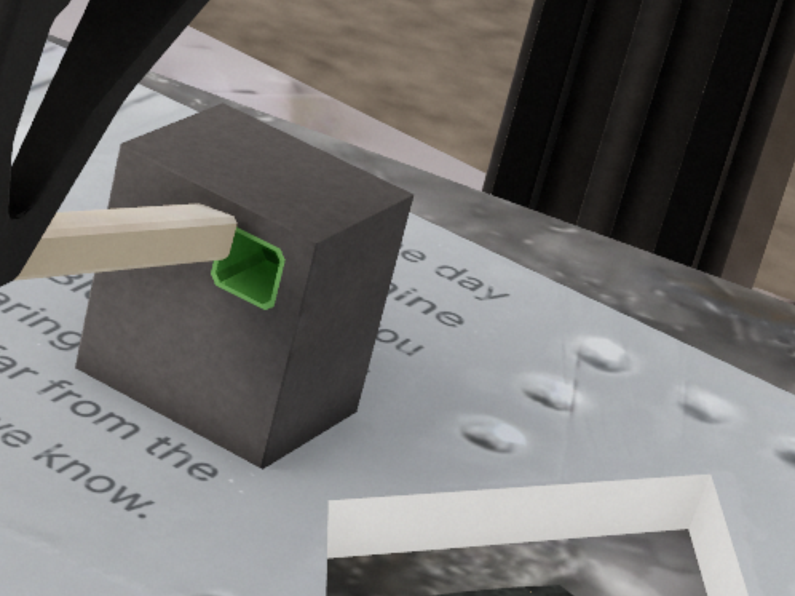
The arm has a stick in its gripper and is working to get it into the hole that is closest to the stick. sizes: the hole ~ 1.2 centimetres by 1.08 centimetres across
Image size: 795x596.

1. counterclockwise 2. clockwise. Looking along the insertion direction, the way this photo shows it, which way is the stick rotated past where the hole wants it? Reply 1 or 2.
1

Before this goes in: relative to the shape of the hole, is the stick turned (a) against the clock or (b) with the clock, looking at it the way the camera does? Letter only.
a

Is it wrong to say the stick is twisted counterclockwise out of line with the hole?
No

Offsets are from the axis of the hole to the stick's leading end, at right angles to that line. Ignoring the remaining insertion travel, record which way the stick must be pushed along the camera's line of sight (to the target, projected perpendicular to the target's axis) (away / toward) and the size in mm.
Toward, 0.6 mm

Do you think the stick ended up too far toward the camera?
No

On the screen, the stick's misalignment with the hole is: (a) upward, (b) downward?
(a) upward

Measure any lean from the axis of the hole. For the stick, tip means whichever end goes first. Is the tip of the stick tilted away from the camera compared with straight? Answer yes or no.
yes

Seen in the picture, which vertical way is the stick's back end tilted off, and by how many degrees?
Up, 10°

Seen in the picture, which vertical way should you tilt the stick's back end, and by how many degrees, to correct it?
Down, 10°
